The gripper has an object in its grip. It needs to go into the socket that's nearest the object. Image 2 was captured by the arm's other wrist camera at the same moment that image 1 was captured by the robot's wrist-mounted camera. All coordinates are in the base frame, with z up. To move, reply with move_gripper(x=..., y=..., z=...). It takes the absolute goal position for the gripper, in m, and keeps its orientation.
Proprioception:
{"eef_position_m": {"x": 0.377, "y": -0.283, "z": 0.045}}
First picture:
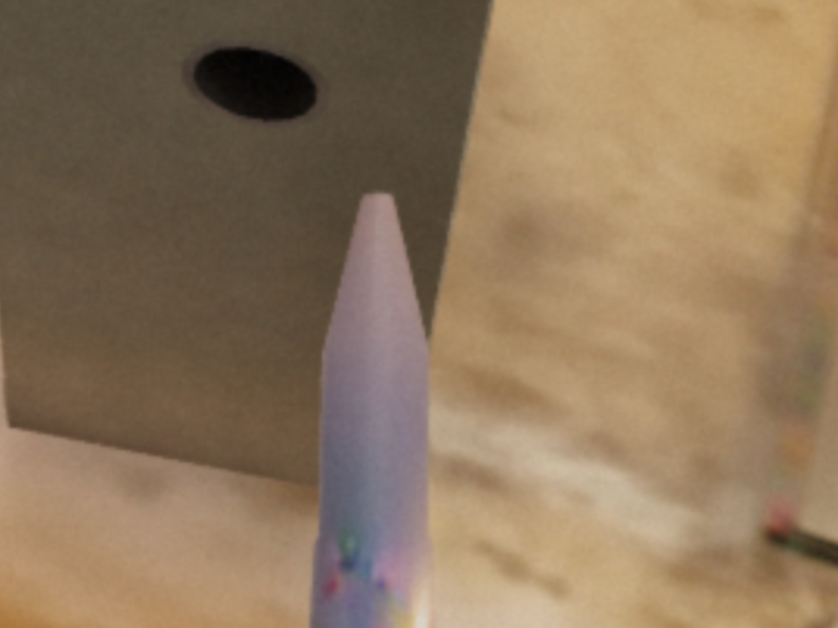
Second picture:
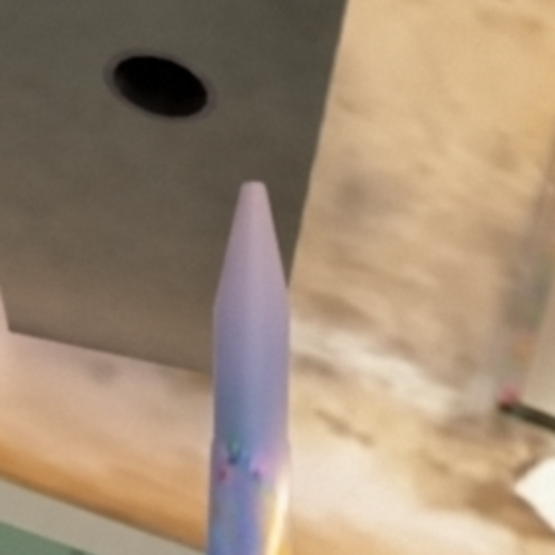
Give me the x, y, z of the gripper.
{"x": 0.377, "y": -0.283, "z": 0.045}
